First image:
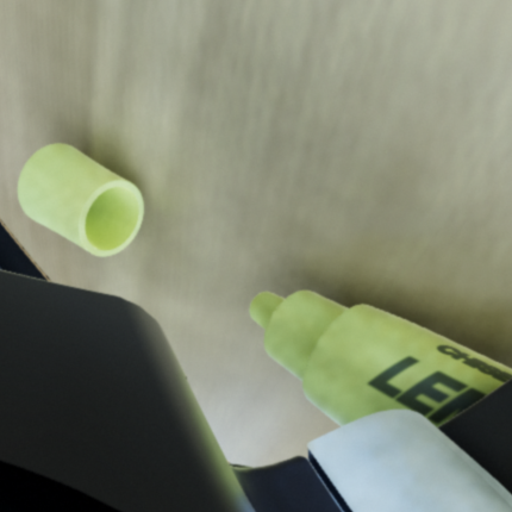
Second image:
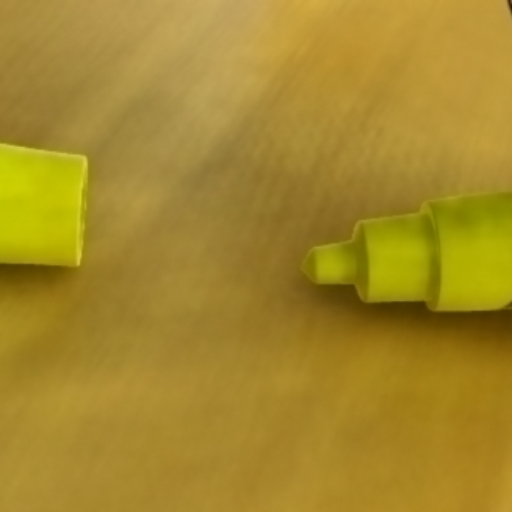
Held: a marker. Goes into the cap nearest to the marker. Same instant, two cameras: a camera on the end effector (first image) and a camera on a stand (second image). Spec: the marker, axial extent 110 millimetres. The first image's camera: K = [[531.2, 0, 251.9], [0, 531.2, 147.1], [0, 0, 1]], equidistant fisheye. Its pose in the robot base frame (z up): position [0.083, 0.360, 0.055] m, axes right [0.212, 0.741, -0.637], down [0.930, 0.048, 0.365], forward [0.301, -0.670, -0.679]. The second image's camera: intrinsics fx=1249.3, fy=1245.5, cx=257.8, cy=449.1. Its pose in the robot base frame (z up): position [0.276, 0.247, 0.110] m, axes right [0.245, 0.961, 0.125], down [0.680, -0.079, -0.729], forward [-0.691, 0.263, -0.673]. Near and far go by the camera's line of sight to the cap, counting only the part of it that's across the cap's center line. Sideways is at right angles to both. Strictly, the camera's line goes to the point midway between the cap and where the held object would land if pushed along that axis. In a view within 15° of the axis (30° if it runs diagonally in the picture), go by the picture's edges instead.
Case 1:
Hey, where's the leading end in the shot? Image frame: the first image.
[252, 300]

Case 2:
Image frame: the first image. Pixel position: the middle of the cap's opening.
[113, 219]

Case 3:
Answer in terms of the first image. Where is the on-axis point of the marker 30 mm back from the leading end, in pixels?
[402, 389]

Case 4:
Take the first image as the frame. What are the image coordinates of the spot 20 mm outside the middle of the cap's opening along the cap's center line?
[184, 259]

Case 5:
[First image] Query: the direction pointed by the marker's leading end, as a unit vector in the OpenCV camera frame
[-0.66, -0.23, 0.71]

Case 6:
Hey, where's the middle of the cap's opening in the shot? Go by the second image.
[82, 211]

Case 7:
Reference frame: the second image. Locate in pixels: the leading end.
[300, 266]

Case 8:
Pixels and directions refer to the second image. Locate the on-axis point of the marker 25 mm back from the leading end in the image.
[466, 253]

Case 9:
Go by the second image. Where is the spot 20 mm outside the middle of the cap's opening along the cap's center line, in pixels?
[218, 225]

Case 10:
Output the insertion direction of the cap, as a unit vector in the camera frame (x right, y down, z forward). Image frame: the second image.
[-0.99, -0.08, -0.10]

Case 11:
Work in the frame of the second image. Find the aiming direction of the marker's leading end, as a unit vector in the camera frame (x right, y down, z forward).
[-0.99, 0.09, -0.06]

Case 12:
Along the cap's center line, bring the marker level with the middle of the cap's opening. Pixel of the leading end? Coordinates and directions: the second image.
[79, 246]

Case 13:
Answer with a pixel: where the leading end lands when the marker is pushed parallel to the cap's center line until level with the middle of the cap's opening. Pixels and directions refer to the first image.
[128, 231]

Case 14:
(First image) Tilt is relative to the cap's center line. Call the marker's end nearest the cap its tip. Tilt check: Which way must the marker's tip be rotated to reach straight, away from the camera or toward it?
The tip must be rotated 9° toward the camera.

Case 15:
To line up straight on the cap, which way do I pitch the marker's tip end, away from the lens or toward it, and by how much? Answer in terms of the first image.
Toward the lens, 9°

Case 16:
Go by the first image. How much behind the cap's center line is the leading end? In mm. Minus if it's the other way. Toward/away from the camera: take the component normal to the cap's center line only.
5

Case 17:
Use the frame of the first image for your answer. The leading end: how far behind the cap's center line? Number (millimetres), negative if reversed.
5

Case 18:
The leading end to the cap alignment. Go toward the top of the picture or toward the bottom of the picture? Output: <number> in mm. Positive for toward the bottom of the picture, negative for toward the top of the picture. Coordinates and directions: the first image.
-1

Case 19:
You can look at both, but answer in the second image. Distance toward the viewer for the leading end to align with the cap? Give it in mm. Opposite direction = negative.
-2

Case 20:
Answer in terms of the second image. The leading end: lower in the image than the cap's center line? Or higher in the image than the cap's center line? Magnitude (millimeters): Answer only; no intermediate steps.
lower, 5 mm

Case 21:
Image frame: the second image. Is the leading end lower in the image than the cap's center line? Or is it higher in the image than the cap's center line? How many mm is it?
lower, 5 mm
